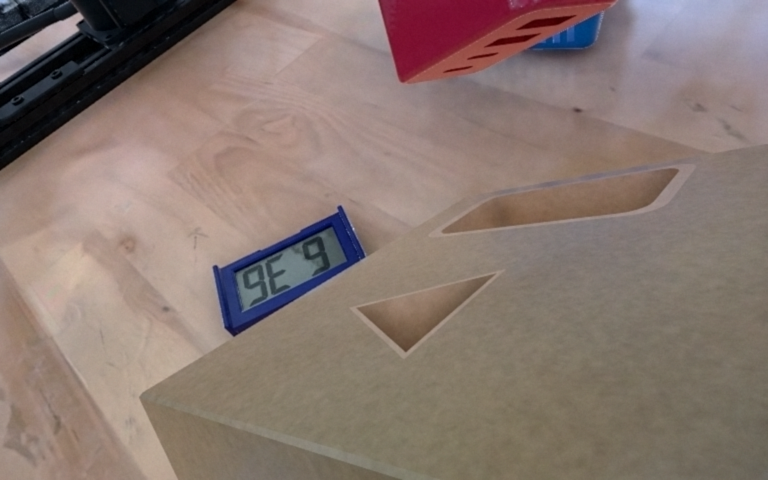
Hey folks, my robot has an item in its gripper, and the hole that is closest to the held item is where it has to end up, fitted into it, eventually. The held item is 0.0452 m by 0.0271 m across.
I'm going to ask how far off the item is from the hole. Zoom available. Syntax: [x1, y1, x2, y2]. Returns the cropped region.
[330, 0, 740, 410]
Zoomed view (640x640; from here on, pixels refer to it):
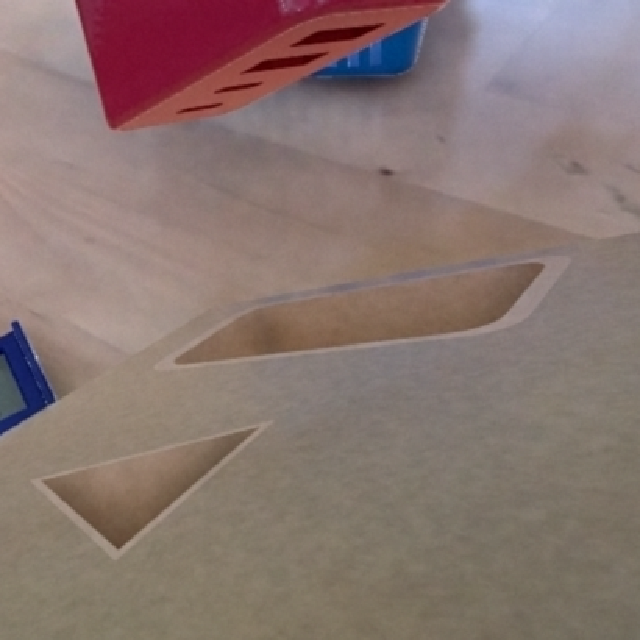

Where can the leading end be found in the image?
x=261, y=76

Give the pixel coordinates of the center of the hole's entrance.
x=346, y=315

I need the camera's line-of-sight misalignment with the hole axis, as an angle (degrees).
76.6

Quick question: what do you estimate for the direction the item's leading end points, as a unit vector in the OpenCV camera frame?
[0.26, 0.96, 0.10]

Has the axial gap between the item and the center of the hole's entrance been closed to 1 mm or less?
No

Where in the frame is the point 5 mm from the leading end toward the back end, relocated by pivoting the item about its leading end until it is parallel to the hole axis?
x=251, y=39

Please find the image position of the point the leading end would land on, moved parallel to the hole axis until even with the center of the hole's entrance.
x=325, y=315

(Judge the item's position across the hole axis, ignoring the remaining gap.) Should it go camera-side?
Yes.

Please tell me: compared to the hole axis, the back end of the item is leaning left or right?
Right

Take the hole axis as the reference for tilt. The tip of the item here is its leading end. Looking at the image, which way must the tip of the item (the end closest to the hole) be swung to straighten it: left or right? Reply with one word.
right

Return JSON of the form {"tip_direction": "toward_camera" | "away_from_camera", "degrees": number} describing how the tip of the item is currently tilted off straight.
{"tip_direction": "toward_camera", "degrees": 6.9}

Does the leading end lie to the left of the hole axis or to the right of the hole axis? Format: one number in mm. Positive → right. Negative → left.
-2.8

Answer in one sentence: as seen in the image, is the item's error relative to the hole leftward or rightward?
Its error is leftward.

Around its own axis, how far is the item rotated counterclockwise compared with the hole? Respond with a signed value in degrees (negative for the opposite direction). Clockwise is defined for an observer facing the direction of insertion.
-17.3

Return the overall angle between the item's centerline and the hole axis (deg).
7.1
